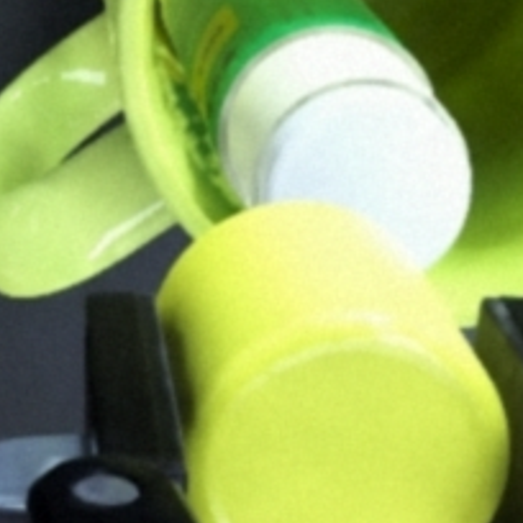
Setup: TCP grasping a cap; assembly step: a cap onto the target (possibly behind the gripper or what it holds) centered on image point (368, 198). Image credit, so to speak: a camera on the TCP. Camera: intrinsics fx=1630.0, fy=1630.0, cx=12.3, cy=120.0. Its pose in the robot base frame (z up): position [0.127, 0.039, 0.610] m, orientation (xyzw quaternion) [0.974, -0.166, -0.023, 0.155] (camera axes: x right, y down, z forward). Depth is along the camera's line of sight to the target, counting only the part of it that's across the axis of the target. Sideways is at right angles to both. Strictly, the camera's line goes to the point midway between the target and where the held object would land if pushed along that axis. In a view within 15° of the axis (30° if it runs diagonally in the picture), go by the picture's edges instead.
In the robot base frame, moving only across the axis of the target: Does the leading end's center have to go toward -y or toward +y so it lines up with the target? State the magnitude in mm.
2 mm +y
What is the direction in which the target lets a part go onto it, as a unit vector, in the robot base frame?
[0.00, 0.00, -1.00]
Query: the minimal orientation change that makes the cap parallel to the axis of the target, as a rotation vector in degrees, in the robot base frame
[1, 0, 0]
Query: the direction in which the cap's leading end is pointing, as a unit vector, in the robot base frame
[-0.01, -0.02, -1.00]
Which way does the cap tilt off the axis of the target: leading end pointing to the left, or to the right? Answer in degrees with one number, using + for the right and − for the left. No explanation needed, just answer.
-1
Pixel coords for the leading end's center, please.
(291, 334)
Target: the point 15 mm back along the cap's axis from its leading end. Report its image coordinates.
(317, 397)
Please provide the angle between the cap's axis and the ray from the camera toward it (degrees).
26
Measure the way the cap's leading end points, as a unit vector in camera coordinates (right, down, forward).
[-0.01, -0.29, 0.96]
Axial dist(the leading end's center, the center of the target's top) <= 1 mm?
no
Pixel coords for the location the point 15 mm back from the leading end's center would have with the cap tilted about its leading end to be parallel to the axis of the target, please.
(317, 400)
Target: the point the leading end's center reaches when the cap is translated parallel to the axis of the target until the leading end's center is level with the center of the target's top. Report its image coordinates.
(259, 252)
